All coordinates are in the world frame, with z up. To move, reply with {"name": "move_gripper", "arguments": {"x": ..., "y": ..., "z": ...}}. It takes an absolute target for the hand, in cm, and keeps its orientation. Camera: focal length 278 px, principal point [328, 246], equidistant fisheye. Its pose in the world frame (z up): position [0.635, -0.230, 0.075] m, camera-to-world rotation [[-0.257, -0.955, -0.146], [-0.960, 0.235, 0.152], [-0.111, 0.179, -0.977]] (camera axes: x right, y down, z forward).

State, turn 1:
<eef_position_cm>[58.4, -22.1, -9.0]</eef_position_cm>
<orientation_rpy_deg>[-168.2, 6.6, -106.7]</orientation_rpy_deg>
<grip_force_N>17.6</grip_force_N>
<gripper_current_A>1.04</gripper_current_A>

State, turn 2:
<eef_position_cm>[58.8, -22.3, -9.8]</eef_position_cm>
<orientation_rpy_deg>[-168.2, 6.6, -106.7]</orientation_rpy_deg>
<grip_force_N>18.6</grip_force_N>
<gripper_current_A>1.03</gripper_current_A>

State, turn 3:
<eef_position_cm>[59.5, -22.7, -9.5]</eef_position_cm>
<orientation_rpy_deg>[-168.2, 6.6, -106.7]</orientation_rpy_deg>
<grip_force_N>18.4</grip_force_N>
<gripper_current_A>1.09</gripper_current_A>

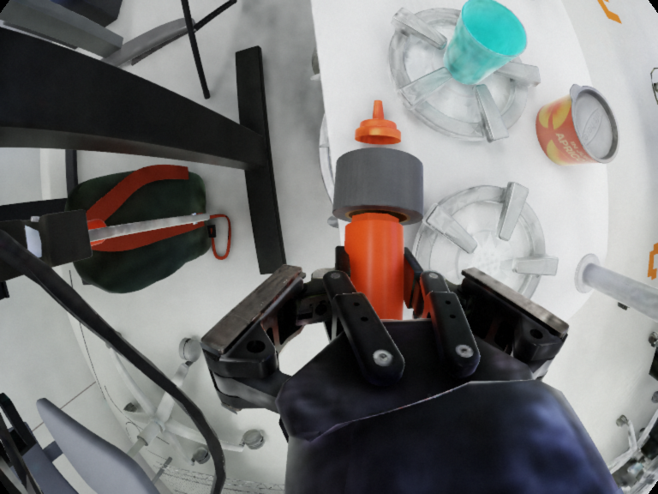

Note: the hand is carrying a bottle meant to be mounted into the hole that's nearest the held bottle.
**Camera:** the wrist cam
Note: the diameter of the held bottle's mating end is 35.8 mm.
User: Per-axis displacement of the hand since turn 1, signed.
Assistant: [1.1, -0.6, -0.5]
